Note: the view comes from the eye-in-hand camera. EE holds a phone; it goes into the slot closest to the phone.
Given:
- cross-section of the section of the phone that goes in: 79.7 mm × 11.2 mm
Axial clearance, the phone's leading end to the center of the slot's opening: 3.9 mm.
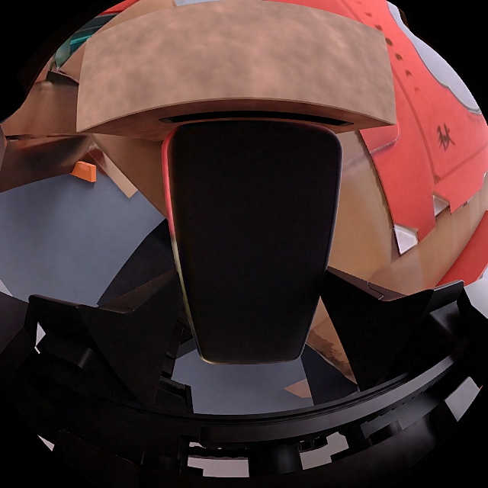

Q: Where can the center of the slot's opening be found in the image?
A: (259, 114)

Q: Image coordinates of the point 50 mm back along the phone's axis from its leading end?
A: (253, 230)

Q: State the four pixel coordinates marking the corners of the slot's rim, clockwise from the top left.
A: (165, 118), (349, 122), (336, 125), (174, 122)

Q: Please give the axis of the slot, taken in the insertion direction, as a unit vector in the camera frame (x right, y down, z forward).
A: [-0.01, -0.91, -0.41]

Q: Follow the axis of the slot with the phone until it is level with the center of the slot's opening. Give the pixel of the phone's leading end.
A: (253, 112)

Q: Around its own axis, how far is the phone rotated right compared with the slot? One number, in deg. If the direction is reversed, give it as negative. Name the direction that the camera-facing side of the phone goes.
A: -1

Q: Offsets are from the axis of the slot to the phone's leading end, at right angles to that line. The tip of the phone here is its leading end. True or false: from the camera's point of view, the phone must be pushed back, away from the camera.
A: True

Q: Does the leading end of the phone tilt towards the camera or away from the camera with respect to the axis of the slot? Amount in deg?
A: Towards, 1°

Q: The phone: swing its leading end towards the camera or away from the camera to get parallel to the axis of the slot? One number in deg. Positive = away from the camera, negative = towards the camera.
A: 1
